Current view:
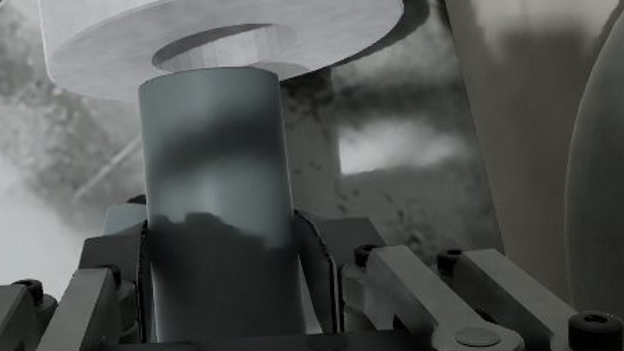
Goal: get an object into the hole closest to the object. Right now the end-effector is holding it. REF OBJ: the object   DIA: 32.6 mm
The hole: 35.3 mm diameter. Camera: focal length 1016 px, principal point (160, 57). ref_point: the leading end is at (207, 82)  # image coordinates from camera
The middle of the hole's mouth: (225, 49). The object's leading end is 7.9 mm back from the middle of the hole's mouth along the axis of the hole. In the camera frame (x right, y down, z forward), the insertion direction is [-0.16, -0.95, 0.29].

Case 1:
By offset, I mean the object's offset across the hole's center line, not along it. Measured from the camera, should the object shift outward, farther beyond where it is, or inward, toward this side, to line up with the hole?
Outward

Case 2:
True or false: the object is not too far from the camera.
True

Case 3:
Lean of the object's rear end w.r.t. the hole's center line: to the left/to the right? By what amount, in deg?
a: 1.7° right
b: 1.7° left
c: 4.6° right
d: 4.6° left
d

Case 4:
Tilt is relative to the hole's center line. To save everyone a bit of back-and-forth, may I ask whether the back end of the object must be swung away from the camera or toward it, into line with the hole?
Toward

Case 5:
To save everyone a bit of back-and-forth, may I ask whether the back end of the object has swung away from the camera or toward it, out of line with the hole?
Away

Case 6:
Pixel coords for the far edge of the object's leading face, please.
(211, 95)

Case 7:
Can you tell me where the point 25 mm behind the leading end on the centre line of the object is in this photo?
(217, 190)

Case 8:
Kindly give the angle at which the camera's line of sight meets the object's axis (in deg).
78.5

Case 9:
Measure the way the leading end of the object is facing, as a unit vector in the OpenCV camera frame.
[-0.08, -0.97, 0.23]

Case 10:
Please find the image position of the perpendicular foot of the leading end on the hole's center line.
(231, 81)

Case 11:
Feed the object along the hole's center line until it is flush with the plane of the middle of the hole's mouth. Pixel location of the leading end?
(201, 50)

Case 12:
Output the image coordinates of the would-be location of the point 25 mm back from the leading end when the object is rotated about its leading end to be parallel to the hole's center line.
(226, 188)
